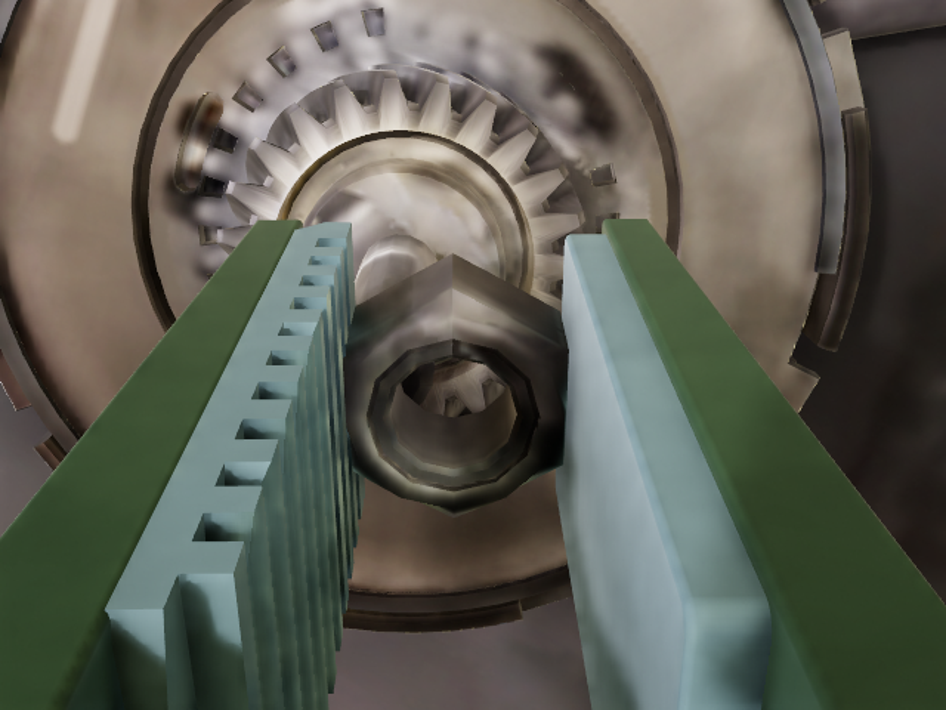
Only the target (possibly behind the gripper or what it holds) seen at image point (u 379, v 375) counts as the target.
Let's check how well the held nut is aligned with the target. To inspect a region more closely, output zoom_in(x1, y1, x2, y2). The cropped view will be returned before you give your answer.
zoom_in(290, 110, 680, 500)
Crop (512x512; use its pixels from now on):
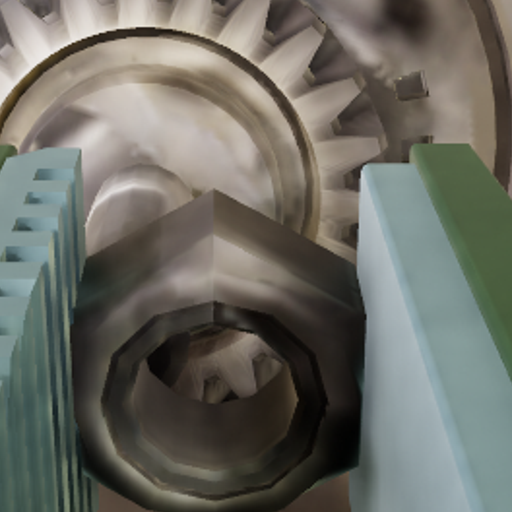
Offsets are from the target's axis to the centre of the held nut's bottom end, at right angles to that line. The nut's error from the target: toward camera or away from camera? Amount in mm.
Toward camera, 2.5 mm.
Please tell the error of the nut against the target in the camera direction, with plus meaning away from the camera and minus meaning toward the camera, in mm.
-2.5 mm
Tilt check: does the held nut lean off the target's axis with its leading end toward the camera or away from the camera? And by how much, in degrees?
Toward, 7°
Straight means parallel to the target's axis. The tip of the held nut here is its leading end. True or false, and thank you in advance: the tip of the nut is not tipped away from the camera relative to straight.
True
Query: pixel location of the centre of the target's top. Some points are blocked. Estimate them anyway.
(118, 349)
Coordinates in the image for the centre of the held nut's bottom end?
(215, 337)
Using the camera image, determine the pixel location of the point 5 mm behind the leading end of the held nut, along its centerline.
(214, 376)
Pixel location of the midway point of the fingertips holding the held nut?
(215, 336)
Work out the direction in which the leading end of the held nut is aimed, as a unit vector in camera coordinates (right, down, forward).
[-0.01, -0.44, 0.90]
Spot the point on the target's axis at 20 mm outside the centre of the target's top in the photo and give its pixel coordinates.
(90, 487)
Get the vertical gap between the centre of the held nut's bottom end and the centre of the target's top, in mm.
3.0 mm
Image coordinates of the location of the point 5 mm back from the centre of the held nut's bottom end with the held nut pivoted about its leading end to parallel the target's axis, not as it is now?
(215, 366)
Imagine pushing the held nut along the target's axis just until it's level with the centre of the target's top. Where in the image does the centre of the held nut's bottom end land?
(215, 321)
